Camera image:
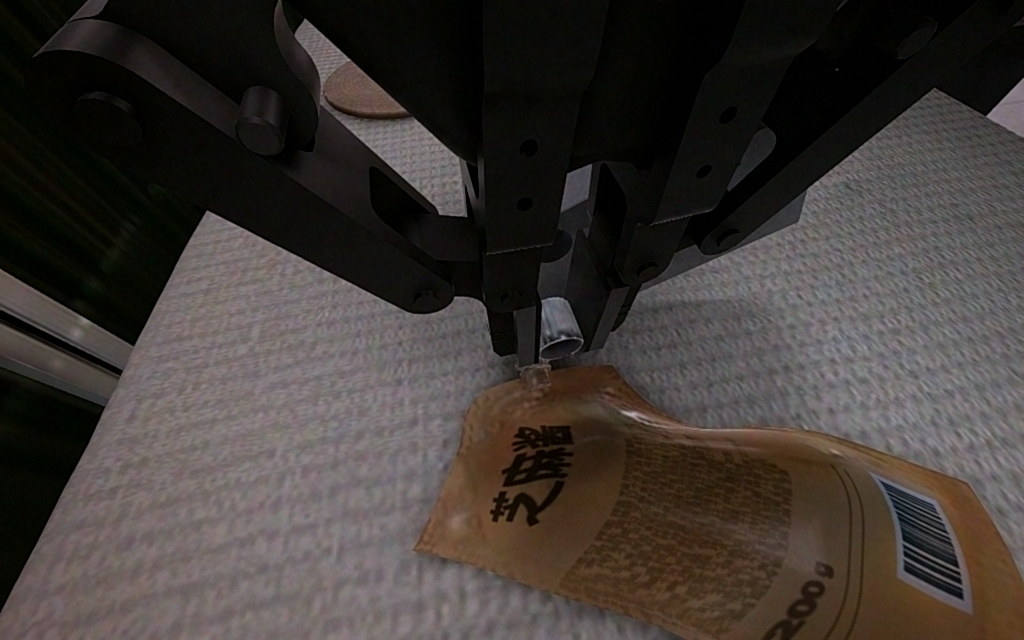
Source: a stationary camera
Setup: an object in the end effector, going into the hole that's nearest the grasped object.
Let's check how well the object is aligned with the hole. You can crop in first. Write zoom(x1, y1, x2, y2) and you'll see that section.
zoom(460, 220, 650, 410)
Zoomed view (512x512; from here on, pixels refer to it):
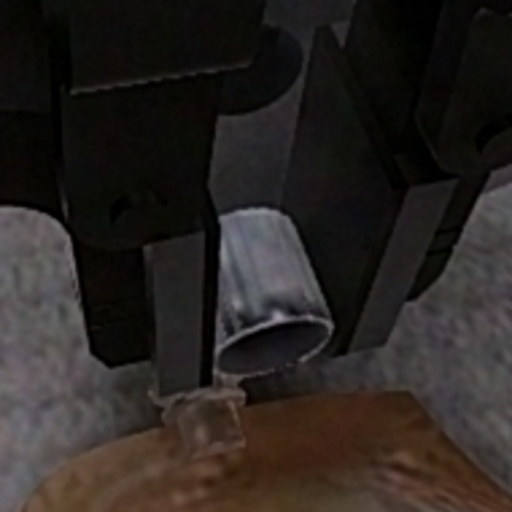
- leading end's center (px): [234, 239]
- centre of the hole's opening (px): [245, 72]
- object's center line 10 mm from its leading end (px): [256, 307]
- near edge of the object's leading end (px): [221, 211]
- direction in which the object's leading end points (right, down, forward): [-0.24, -0.85, 0.47]
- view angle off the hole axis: 46 degrees
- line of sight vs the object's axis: 62 degrees
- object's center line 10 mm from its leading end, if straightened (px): [255, 303]
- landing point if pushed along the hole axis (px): [184, 92]
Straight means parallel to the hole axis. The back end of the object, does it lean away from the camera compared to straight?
Yes
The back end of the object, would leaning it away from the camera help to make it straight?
No
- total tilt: 7 degrees
